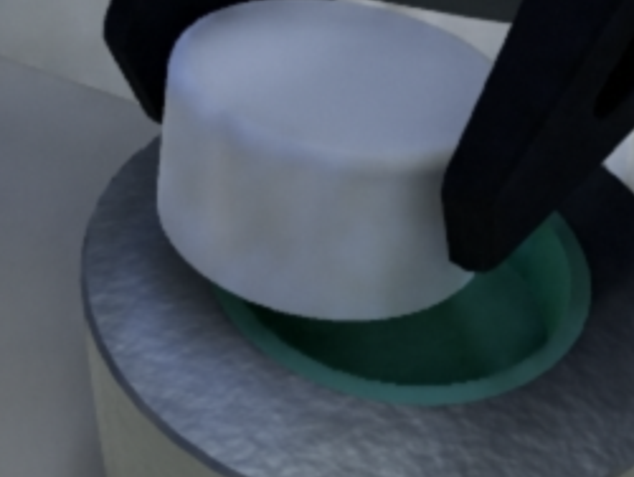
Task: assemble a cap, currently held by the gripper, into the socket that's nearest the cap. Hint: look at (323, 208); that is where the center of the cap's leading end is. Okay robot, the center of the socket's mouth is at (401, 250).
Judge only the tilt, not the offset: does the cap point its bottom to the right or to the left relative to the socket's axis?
Left
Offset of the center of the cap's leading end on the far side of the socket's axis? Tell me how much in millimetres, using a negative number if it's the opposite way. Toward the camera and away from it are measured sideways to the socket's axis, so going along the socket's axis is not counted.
0.1
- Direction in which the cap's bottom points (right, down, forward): [-0.18, 0.87, 0.46]
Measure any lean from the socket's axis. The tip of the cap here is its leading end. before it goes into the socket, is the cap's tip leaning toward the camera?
yes
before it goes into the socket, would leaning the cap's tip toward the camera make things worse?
yes
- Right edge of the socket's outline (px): (570, 275)
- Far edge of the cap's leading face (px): (342, 128)
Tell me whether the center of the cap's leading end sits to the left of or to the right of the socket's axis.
Left
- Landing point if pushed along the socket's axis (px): (320, 236)
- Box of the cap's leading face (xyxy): [158, 123, 485, 321]
